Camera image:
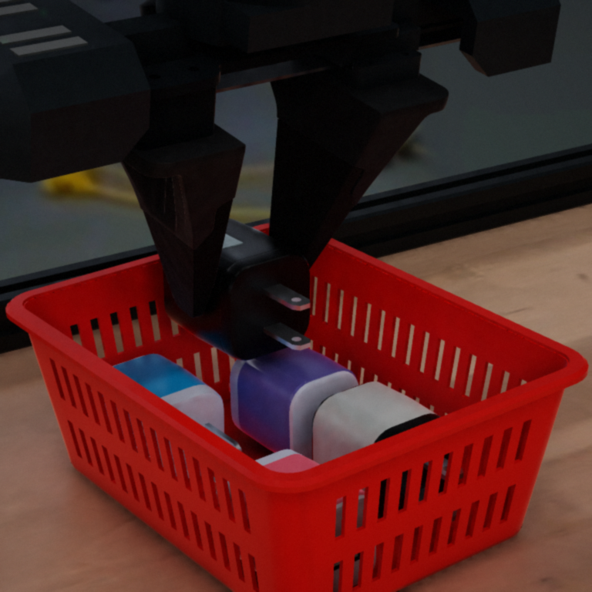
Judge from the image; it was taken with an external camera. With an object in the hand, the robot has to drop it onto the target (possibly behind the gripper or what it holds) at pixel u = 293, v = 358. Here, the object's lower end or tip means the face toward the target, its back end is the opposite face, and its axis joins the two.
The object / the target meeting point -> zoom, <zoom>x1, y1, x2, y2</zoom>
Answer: <zoom>80, 210, 400, 530</zoom>
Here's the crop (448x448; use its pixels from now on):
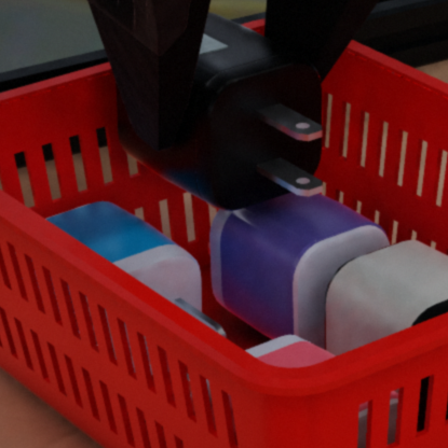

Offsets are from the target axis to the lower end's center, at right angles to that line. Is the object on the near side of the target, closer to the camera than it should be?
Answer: No

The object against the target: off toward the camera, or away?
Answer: away

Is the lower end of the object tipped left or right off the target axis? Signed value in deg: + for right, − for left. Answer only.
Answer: -0.8

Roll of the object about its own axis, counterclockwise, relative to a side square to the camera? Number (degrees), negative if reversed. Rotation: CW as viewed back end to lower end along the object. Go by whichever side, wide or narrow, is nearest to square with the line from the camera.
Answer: 34.5

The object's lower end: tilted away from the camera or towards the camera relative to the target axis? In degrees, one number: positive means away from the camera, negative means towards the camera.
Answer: 0.3
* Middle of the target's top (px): (298, 207)
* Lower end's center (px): (218, 176)
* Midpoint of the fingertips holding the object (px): (224, 126)
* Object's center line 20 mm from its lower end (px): (217, 93)
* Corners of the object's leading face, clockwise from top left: (127, 161), (215, 135), (312, 190), (222, 220)
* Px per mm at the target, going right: 4.6
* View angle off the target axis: 64.1 deg
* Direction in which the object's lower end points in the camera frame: [0.00, 0.91, 0.41]
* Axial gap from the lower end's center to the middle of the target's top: 3 mm
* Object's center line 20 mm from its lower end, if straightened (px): (215, 93)
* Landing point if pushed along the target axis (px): (219, 188)
